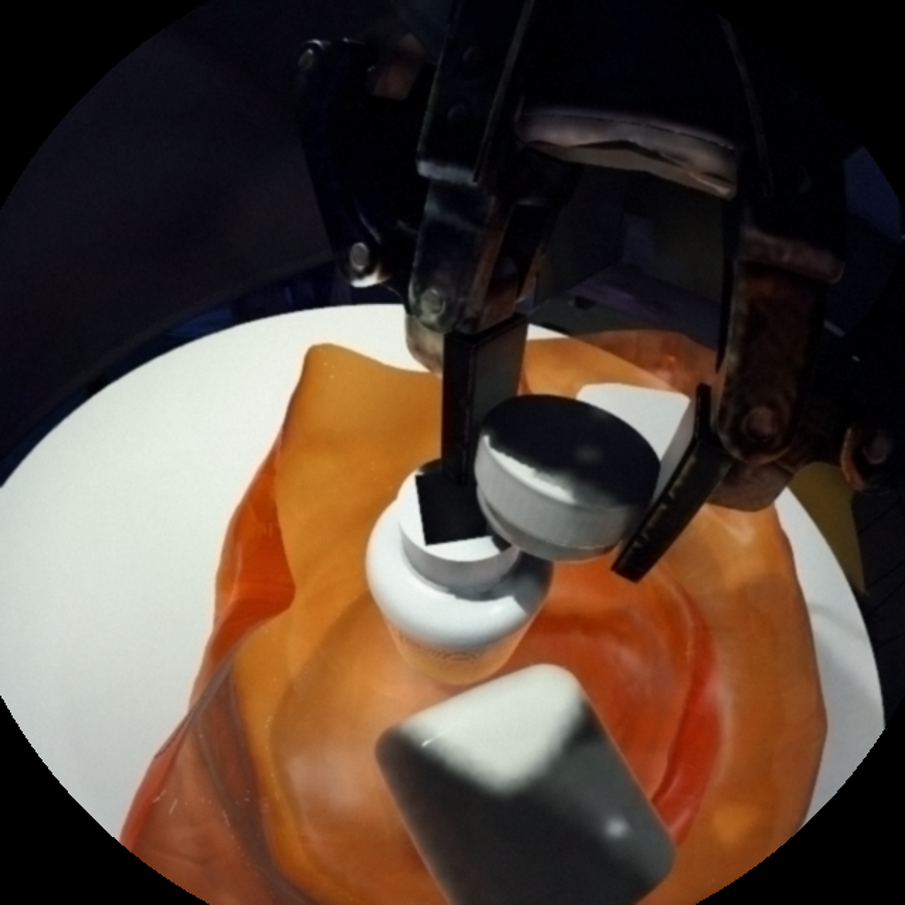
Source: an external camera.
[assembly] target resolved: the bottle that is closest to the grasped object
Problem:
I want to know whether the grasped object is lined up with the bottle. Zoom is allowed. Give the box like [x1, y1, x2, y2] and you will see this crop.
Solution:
[280, 240, 800, 760]
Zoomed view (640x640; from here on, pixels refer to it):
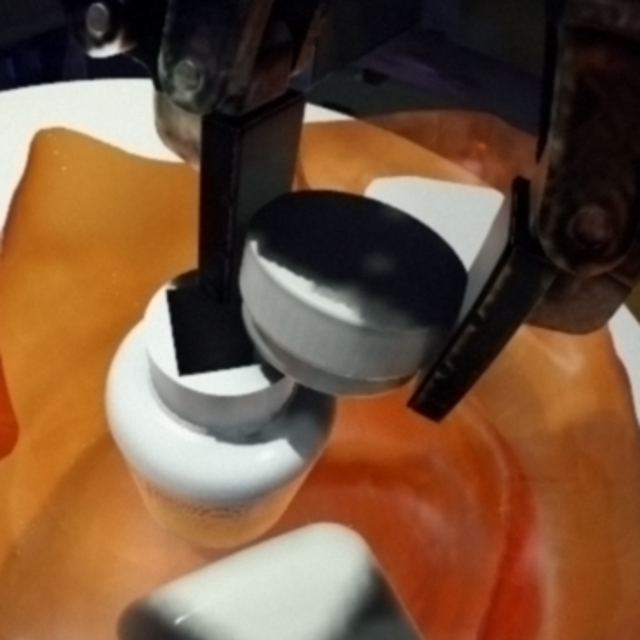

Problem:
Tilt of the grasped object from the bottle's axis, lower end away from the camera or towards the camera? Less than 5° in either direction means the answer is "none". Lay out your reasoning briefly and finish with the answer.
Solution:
Lower end at (337, 319)
10 mm back along its center line: (353, 277)
If it were straight, that would be at (350, 282)
The difference has a component of 5.8 px away from the camera
At about 4.05 px/mm, that's 5.8 / 4.05 = 1.4 mm
Its tail end leans asin(1.4 / 10) = 8° that way, so its lower end points towards the camera
So: towards
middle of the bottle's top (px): (225, 322)
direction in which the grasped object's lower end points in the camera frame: [-0.10, 0.80, 0.59]
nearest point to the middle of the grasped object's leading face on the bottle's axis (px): (226, 309)
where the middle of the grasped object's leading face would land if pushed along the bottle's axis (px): (332, 332)
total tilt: 9°
